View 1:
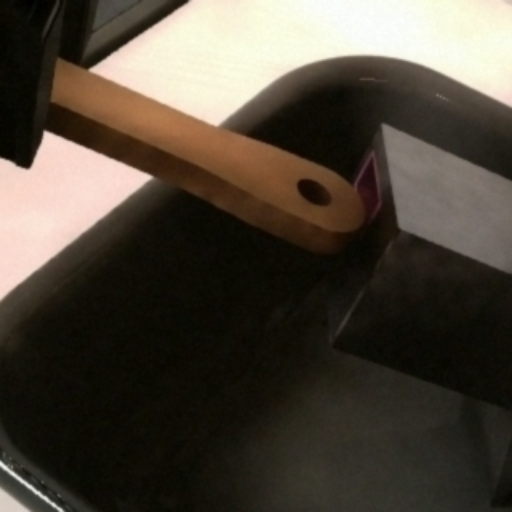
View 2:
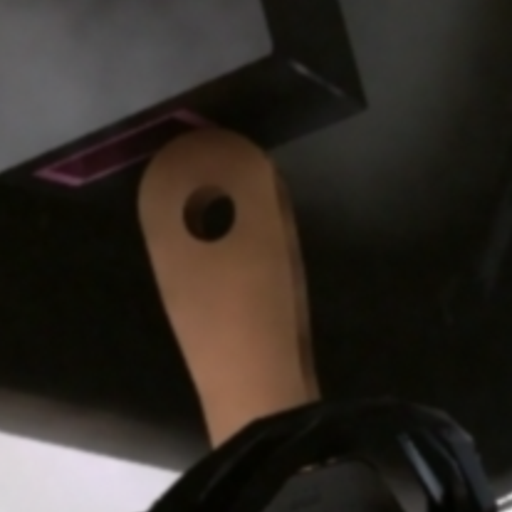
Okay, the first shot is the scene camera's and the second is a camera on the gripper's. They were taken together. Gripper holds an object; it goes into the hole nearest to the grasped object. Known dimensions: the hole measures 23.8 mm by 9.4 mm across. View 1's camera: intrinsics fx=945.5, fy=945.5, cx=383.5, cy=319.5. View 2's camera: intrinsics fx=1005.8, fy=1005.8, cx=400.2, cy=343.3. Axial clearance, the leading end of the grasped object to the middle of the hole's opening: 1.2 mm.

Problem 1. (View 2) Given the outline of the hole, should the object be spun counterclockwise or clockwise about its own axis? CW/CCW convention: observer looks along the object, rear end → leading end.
counterclockwise
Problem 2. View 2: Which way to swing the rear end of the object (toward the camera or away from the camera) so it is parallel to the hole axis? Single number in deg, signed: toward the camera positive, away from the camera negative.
-1.1
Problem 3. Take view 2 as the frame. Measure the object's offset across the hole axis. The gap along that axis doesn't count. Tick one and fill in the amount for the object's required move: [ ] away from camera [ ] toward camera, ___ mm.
Away from camera, 2.3 mm
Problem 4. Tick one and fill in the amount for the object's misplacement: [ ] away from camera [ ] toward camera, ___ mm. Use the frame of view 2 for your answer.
Toward camera, 2.3 mm
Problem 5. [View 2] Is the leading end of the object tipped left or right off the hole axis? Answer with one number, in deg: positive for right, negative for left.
+0.5
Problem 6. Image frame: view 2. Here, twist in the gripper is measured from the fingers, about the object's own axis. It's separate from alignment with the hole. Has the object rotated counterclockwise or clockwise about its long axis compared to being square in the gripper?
counterclockwise
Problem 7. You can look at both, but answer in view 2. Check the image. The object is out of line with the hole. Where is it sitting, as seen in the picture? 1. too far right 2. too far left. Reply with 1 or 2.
1
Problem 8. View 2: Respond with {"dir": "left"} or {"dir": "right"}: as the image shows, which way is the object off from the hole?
{"dir": "right"}
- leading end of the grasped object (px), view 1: (358, 225)
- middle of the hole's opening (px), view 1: (367, 193)
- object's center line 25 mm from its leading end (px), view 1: (262, 184)
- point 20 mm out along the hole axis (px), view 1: (292, 162)
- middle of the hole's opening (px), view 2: (126, 149)
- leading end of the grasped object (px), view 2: (198, 137)
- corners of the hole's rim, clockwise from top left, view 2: (46, 170), (172, 116), (205, 129), (84, 180)
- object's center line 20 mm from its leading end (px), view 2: (227, 257)
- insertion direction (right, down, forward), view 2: [-0.26, -0.96, 0.11]
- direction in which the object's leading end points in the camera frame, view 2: [-0.26, -0.96, 0.13]
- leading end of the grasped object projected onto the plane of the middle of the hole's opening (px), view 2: (196, 130)
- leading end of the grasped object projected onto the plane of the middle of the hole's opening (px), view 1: (363, 227)
